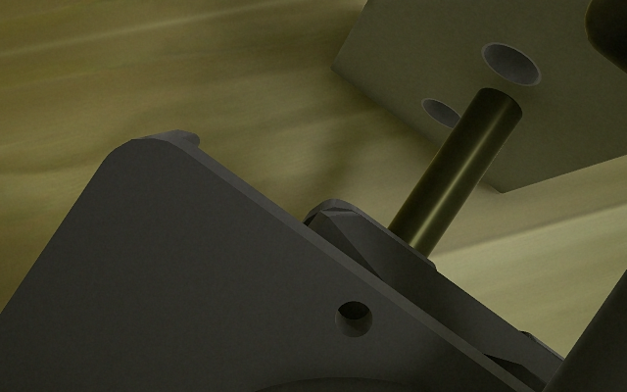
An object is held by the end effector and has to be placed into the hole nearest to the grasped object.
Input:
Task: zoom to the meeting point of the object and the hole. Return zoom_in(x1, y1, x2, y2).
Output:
zoom_in(330, 0, 620, 290)
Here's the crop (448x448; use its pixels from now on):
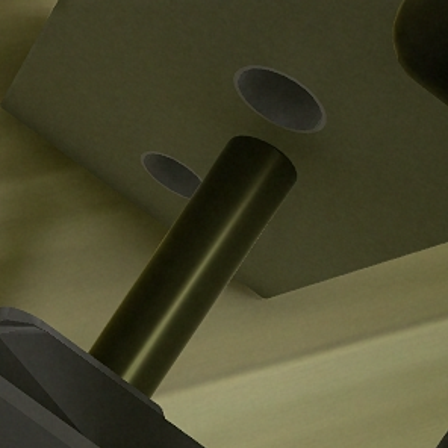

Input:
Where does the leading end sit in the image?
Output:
(264, 158)

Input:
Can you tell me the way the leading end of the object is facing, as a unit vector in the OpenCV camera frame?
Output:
[0.56, -0.80, 0.21]

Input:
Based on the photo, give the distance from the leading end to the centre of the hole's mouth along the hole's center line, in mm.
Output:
6.3 mm

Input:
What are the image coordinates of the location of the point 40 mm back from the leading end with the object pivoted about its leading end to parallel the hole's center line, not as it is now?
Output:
(140, 345)

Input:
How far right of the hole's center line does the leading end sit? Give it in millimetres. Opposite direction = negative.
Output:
3.3

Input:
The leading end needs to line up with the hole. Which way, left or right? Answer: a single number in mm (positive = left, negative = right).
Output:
3.3

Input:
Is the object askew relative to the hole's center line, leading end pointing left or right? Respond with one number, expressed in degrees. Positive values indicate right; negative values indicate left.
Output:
-1

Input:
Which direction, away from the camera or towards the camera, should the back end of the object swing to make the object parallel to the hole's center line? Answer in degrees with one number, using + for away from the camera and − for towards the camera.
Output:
1

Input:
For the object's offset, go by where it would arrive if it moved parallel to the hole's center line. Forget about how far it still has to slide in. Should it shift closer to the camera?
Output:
Yes

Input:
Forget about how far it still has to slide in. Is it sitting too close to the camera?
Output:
No

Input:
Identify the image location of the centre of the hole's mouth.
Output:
(279, 100)

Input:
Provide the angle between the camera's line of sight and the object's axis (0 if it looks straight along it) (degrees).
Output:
63 degrees

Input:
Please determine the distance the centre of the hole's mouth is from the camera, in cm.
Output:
19.3 cm

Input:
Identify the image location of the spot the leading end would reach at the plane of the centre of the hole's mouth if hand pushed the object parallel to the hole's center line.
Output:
(282, 130)

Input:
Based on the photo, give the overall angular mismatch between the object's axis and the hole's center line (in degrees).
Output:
2 degrees
